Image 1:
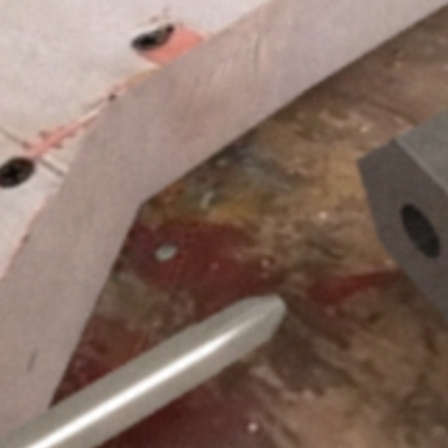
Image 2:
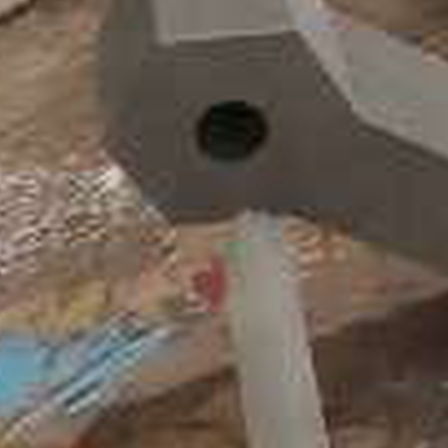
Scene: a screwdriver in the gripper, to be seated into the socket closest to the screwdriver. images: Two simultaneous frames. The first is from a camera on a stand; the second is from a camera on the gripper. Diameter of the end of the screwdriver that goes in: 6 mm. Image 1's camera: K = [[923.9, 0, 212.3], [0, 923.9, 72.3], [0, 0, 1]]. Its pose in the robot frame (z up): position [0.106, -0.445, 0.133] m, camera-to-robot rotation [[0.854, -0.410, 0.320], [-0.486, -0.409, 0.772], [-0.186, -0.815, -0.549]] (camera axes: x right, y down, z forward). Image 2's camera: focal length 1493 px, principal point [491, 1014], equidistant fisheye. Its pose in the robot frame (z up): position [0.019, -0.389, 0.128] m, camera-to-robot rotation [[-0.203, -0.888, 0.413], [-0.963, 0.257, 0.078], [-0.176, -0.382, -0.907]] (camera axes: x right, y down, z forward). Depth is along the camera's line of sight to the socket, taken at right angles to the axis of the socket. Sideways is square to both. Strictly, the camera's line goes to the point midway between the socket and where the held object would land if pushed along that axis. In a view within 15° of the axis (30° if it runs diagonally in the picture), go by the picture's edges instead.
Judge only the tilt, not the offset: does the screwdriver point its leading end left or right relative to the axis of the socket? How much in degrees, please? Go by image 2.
Right, 0.2 degrees
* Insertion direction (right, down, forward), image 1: [0.85, -0.41, 0.32]
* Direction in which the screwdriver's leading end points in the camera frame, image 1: [0.85, -0.42, 0.31]
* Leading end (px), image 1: [282, 302]
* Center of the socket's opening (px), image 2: [231, 132]
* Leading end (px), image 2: [249, 217]
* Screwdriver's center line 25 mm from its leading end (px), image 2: [278, 389]
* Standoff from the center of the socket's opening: 20.8 mm
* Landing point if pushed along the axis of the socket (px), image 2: [230, 110]
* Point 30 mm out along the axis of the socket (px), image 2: [259, 297]
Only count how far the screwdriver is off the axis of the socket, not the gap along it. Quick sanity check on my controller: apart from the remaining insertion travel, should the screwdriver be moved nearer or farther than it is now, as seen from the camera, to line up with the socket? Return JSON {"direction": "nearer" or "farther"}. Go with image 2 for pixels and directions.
{"direction": "farther"}
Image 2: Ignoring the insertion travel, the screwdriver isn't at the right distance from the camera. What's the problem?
It's too close to the camera.
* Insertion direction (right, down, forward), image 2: [-0.20, -0.89, 0.41]
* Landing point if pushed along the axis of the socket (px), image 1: [422, 219]
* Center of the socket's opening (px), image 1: [420, 231]
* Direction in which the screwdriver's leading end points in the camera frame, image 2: [-0.20, -0.89, 0.40]
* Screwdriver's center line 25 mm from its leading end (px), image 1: [89, 417]
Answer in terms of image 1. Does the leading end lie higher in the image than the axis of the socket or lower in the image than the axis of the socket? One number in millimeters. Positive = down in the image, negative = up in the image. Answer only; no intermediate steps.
-1.0
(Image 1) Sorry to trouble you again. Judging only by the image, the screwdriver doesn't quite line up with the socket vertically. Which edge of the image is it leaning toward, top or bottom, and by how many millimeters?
Top, 1.0 mm
